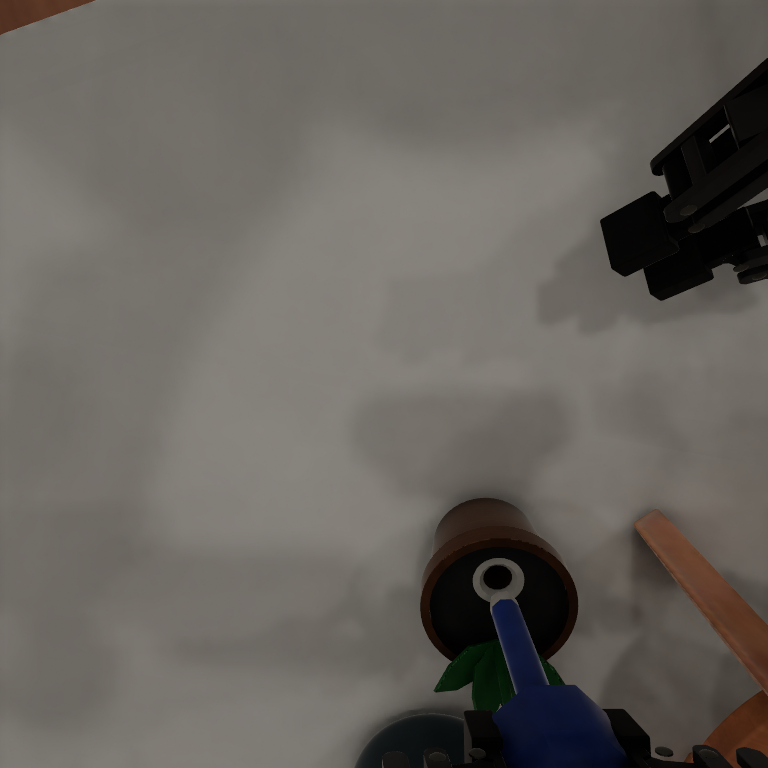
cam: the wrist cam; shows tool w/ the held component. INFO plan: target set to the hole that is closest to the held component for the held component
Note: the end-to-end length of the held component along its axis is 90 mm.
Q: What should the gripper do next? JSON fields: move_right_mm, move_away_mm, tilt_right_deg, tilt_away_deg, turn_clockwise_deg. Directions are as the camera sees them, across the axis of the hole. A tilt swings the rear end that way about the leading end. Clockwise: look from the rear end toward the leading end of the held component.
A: {"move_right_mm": 0.6, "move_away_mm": 7.3, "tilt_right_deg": -4, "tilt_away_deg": 1, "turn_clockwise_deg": 0}

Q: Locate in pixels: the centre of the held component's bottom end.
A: (501, 600)

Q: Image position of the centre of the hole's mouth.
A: (498, 580)

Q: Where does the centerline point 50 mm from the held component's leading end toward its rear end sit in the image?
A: (533, 693)

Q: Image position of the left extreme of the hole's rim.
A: (481, 584)

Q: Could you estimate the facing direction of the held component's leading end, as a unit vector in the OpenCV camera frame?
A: [-0.01, -0.22, 0.97]

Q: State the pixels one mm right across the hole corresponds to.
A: 2.3

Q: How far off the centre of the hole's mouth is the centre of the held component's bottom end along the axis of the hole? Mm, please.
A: 24.2 mm

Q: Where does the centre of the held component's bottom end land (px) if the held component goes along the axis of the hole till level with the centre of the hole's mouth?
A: (493, 566)

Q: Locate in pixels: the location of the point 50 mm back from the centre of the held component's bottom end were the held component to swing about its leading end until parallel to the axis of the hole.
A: (524, 698)
